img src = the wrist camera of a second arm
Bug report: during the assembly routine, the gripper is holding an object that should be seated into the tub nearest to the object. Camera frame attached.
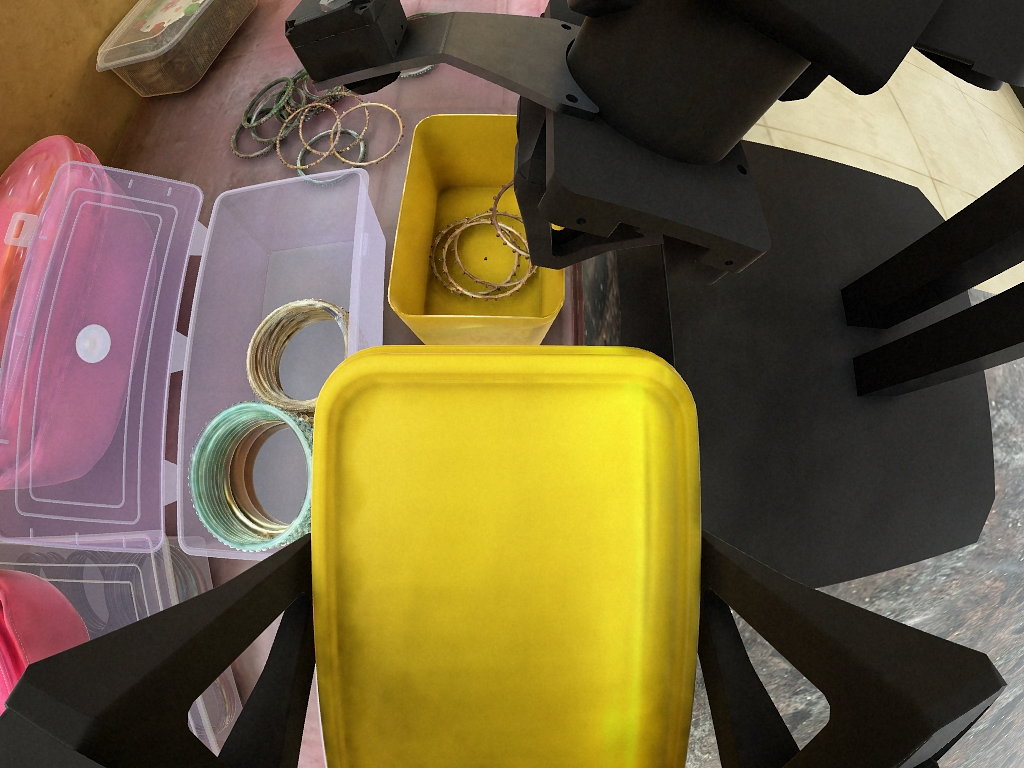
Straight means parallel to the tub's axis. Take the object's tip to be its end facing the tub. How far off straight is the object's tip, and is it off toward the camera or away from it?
5°, toward the camera

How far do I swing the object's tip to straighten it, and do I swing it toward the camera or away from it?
5°, away from the camera

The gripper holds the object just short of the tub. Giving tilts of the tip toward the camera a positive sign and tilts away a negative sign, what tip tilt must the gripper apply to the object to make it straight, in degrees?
-5°

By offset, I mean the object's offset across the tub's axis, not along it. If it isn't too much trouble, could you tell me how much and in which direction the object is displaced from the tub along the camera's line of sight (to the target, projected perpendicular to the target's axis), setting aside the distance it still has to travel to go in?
8 mm toward the camera

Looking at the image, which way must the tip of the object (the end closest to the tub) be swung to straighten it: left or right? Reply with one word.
right

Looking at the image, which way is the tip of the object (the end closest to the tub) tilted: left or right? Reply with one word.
left

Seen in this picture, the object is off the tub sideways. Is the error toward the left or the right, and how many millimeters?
Toward the right, 34 mm

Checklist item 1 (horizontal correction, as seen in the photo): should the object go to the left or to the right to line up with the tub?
Left
